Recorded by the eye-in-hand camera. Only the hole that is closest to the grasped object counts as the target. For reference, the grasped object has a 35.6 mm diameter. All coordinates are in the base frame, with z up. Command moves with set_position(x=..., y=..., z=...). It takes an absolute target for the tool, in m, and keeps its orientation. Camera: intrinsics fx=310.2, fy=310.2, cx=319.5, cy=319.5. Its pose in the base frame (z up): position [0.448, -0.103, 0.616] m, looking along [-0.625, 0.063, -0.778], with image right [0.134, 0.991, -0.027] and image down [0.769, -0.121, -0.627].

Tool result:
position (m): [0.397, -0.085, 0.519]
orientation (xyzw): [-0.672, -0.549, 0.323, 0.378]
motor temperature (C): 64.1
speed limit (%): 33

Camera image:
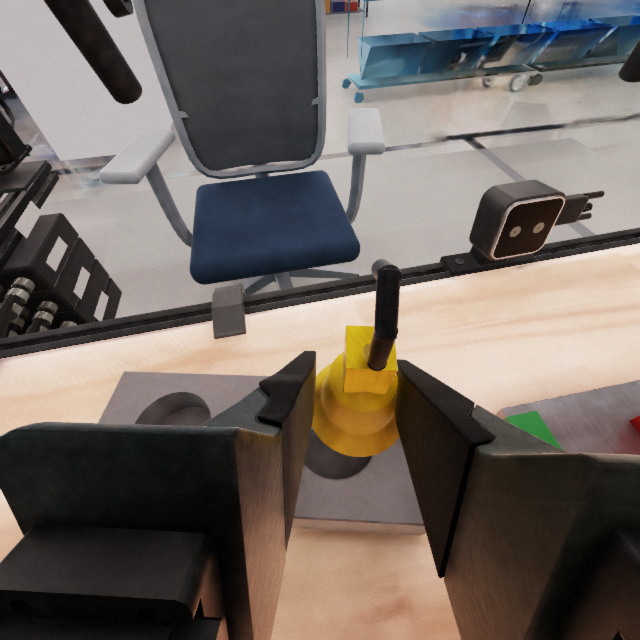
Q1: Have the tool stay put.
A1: set_position(x=0.397, y=-0.085, z=0.519)
